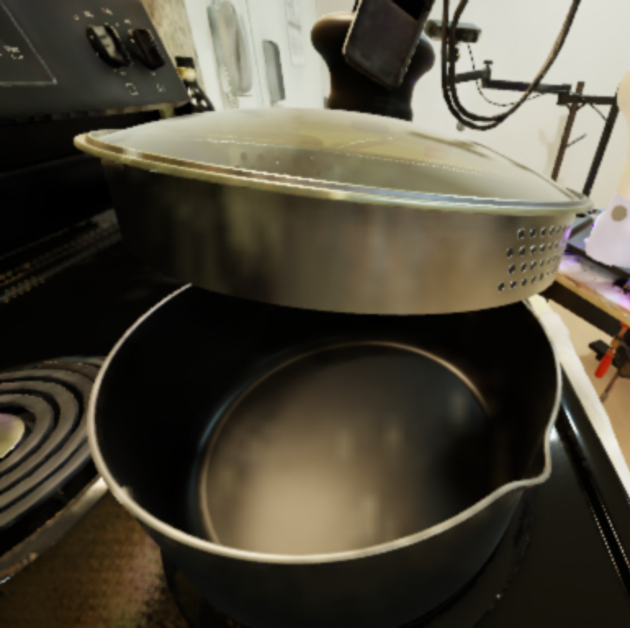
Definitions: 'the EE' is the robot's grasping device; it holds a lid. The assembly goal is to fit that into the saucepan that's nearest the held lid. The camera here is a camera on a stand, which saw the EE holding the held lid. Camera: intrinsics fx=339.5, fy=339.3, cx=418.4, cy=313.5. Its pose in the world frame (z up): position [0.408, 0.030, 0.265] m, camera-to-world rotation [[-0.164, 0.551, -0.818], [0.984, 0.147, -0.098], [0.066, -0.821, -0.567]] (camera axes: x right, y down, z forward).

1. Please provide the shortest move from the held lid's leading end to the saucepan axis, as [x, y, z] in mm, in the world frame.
[35.0, 3.3, 0.0]
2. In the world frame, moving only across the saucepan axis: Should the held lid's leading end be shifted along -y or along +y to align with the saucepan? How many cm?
+y, 0.33 cm
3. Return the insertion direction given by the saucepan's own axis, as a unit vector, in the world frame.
[0.00, 0.00, -1.00]
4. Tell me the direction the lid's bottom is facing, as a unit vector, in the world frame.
[0.15, -0.04, -0.99]
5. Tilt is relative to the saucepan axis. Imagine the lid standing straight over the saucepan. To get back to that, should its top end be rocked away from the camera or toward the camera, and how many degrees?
Toward the camera, 7 degrees.
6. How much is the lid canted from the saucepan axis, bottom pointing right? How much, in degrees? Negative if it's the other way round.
-5
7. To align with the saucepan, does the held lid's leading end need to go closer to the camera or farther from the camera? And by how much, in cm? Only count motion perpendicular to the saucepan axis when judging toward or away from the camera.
Closer, 3.42 cm
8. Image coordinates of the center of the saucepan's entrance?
(352, 326)
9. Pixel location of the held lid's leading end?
(364, 228)
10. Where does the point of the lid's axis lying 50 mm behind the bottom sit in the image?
(370, 120)
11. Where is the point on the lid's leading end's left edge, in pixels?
(151, 209)
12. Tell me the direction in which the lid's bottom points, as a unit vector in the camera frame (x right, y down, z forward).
[-0.13, 0.89, 0.44]
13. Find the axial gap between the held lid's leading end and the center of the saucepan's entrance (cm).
3.85 cm
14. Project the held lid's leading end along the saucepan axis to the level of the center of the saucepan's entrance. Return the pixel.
(365, 291)
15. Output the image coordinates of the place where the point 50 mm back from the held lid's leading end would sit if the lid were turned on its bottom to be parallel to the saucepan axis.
(361, 120)
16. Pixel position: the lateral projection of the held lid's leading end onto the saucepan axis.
(348, 256)
